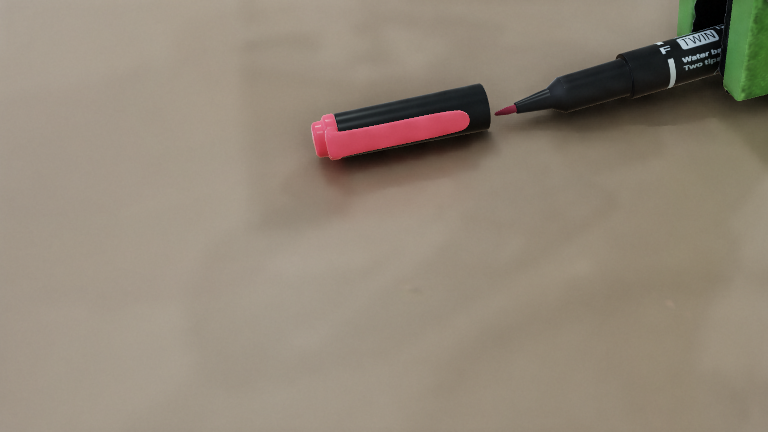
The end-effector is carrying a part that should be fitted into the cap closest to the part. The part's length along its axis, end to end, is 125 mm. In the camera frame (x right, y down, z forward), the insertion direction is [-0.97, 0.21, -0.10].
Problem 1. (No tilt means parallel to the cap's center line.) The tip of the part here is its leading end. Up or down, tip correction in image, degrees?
Up 5°

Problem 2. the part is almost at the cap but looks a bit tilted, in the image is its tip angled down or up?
its tip is angled down.

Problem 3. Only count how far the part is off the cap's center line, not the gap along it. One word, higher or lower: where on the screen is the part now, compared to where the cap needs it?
lower

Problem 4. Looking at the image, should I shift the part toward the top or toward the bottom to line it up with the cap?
Shift it toward the top of the image.

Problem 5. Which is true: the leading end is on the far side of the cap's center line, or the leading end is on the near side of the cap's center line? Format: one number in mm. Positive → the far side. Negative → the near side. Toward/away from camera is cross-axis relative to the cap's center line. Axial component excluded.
1.3

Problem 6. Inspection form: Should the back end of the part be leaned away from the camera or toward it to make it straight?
The back end should be leaned 3° away from the camera.

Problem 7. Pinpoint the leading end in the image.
(494, 114)

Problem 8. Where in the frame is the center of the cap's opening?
(483, 106)

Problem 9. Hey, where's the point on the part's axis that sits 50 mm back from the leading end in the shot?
(699, 54)

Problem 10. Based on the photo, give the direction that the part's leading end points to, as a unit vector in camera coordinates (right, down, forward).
[-0.96, 0.28, -0.03]

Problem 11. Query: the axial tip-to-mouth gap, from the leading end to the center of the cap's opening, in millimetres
2.4 mm

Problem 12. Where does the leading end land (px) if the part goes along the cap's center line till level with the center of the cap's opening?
(484, 116)

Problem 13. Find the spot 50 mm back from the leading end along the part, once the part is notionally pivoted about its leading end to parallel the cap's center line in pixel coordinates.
(696, 73)
